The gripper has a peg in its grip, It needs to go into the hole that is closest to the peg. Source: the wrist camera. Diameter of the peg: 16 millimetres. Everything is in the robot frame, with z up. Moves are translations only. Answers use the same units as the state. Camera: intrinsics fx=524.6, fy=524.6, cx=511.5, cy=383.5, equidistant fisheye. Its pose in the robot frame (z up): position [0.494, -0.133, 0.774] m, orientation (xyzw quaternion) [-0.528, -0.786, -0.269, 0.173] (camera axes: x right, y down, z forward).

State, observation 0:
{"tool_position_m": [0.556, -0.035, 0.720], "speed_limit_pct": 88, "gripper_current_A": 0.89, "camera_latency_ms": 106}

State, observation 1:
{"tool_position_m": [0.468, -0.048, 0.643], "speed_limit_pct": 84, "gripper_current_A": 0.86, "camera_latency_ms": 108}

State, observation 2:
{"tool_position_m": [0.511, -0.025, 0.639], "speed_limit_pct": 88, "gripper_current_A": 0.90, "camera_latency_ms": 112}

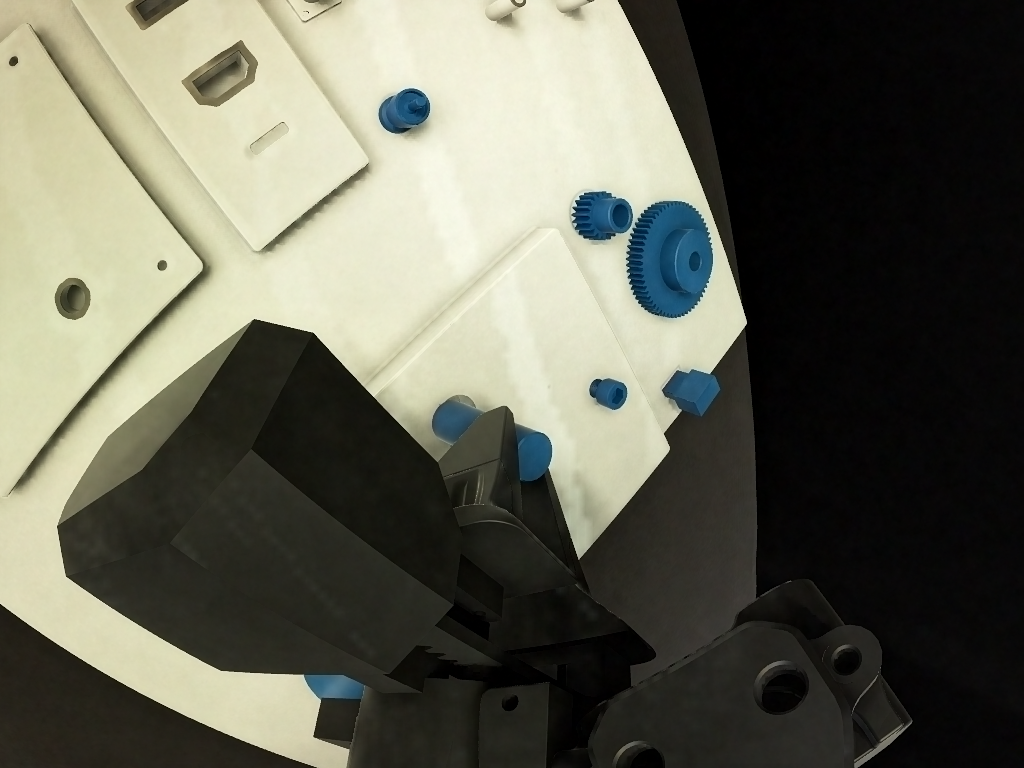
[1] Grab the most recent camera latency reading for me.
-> 112 ms
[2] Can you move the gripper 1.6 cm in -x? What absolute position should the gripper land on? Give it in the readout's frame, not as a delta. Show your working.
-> Now at [0.511, -0.025, 0.639]
Move by [-0.016, 0.000, 0.000]
x: 0.511 - 0.016 = 0.495
y: -0.025 + 0.000 = -0.025
z: 0.639 + 0.000 = 0.639
Answer: [0.495, -0.025, 0.639]
